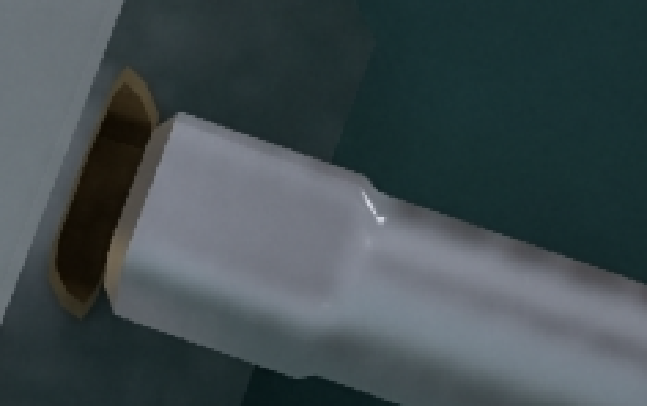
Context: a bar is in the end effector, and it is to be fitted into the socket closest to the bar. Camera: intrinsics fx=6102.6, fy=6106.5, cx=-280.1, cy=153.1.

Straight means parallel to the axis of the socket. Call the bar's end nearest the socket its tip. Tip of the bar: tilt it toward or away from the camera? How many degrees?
Away, 11°
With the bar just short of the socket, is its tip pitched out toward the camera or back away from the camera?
Out toward the camera
